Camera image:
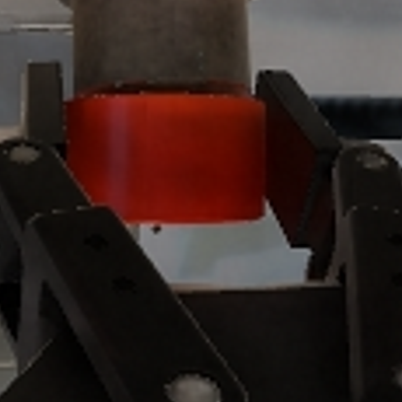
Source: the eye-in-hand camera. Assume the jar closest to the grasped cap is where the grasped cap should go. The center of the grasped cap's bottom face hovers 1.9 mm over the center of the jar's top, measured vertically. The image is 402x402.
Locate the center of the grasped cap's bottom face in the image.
[161, 104]
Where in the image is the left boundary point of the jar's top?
[73, 99]
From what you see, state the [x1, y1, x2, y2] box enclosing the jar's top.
[73, 79, 252, 110]
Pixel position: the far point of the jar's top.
[163, 110]
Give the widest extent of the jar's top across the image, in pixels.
180 px
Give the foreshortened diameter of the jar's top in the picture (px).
31 px
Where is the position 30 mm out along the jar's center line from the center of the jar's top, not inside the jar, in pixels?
[166, 241]
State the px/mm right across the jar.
4.8
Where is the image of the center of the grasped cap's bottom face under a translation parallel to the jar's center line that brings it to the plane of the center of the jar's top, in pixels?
[161, 95]
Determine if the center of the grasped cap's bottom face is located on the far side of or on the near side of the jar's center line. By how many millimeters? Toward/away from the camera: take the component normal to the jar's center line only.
Can't tell exactly from this view: somewhere between 17 mm to the near side and 1 mm to the far side. I'd look again from closer, or from another side.
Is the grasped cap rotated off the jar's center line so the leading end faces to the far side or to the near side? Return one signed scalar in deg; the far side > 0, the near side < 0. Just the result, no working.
-4
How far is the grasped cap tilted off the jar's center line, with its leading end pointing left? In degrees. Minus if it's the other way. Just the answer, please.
-2
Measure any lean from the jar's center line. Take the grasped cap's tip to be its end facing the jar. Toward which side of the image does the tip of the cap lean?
Right
